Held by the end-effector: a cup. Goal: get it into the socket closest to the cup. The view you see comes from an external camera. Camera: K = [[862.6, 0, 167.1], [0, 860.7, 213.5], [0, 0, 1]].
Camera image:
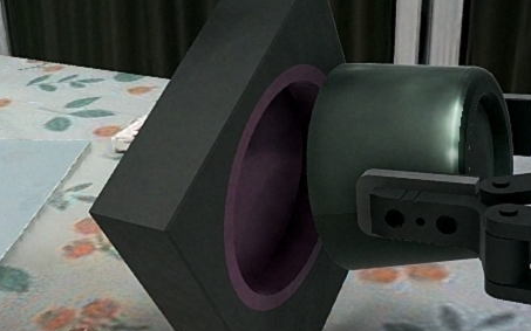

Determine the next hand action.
Tilt the cup's rear end 11° toward the bottom of the picture and 3° to the far side, pivoting on its leading end. Move the cup 12.6 mm toward the bottom of the picture and 22.3 mm to the near side. Then push it straight in.
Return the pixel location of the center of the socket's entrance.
(289, 189)
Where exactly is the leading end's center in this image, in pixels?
(353, 167)
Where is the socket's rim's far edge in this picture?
(331, 196)
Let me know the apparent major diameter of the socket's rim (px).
219
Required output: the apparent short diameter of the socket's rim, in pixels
94
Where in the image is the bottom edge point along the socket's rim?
(268, 295)
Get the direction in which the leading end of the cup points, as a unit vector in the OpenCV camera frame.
[-0.81, 0.00, 0.59]
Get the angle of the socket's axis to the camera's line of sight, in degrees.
65
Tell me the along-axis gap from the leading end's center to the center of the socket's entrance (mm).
13.6
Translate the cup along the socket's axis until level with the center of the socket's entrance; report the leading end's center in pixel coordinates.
(320, 161)
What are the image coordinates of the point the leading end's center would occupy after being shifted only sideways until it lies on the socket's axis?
(323, 196)
